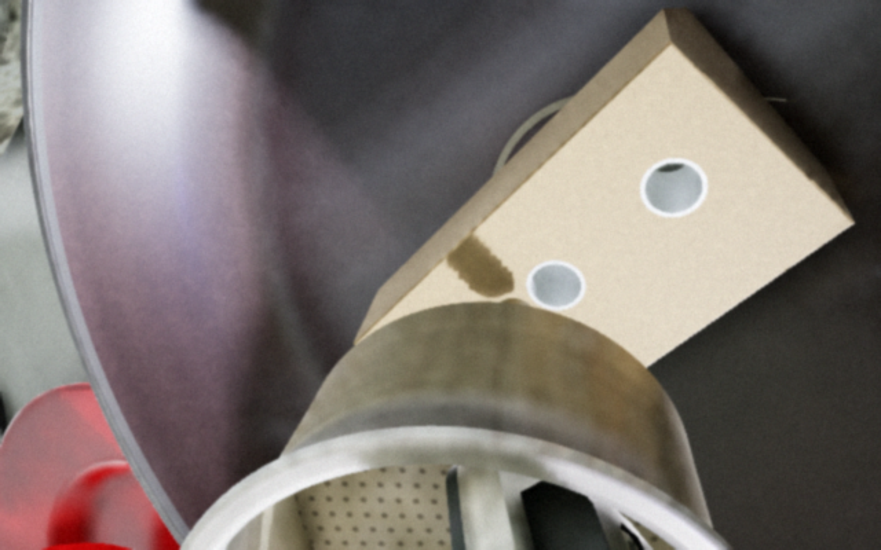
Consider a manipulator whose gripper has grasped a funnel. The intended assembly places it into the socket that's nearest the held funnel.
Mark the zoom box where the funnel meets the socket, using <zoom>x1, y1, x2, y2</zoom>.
<zoom>400, 180, 660, 440</zoom>
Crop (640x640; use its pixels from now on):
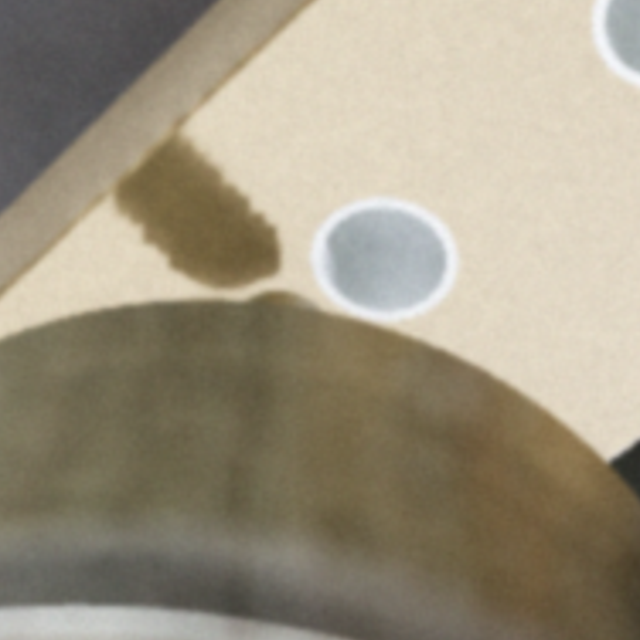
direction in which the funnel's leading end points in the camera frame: [0.14, -0.38, 0.91]
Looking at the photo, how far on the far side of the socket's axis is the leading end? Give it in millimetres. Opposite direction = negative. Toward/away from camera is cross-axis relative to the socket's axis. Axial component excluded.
+6.3
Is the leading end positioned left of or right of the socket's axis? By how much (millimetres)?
left, 8.0 mm
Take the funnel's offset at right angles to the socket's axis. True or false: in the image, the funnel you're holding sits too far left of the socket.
True
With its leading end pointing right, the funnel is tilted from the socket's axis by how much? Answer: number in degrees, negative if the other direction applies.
-1.8
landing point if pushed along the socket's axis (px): (286, 303)
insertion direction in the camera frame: [0.19, -0.52, 0.83]
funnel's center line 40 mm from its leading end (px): (245, 587)
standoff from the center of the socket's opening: 6.2 mm
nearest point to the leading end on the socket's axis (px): (379, 298)
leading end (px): (279, 341)
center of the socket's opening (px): (383, 260)
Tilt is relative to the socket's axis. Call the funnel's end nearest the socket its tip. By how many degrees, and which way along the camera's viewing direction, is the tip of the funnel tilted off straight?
9.5° away from the camera
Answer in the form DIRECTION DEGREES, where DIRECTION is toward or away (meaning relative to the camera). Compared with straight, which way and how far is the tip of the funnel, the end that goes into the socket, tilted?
away 9.5
